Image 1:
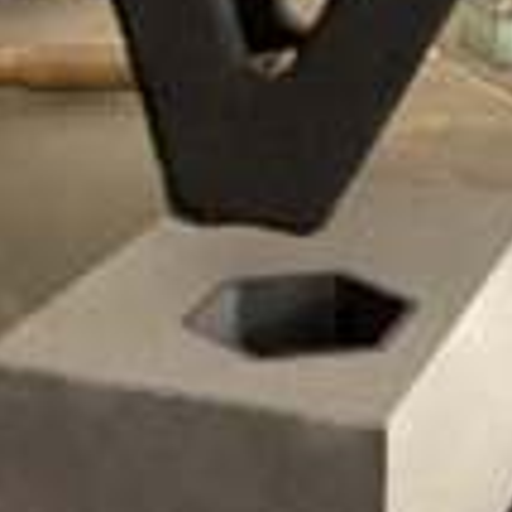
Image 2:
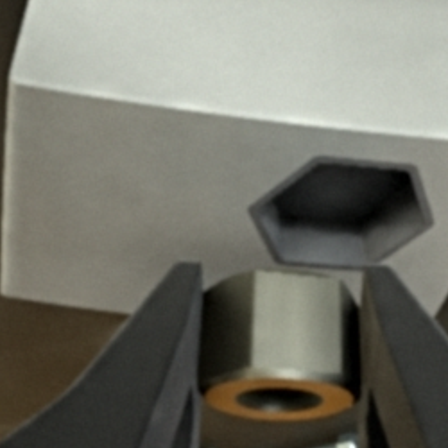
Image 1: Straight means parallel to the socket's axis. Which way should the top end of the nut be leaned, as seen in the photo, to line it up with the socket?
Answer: Right

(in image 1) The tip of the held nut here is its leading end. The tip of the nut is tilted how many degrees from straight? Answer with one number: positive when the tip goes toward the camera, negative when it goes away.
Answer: +6.4°

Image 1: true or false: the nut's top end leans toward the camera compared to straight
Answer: false

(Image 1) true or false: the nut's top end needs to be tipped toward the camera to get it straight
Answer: true

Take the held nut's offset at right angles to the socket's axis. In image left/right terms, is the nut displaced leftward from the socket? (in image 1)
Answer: Yes

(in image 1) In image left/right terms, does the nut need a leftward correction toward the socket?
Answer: No

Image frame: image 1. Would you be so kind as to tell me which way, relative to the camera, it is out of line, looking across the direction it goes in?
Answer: Away from the camera

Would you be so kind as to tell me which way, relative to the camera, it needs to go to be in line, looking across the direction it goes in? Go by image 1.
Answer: Toward the camera

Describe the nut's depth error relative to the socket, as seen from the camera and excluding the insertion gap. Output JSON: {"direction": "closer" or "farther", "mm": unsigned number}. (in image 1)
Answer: {"direction": "farther", "mm": 8.7}
